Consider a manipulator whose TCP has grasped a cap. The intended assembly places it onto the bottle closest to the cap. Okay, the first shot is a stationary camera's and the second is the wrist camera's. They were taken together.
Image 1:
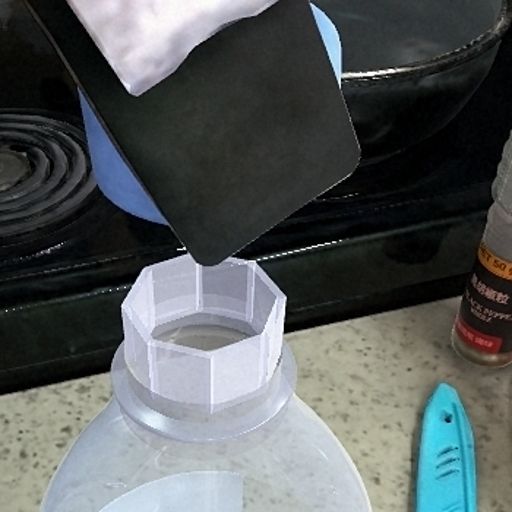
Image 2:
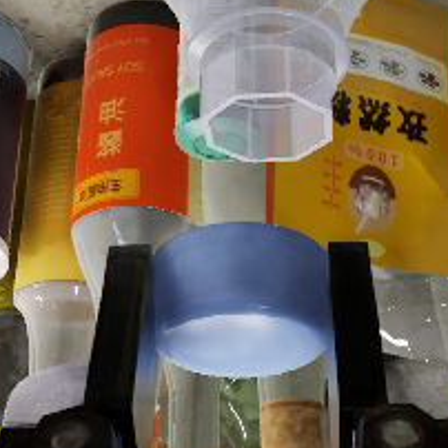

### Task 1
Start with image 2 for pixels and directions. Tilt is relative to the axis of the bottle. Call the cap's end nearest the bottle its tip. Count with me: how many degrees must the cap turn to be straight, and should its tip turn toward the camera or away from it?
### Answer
4.8 degrees, toward the camera.

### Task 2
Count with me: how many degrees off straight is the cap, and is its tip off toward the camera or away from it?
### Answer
4.8 degrees, away from the camera.

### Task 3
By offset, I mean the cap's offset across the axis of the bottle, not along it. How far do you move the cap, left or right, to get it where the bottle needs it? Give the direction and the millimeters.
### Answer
5.1 mm right

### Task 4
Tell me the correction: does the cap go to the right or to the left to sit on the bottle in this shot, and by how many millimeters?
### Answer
To the right, 5.1 millimeters
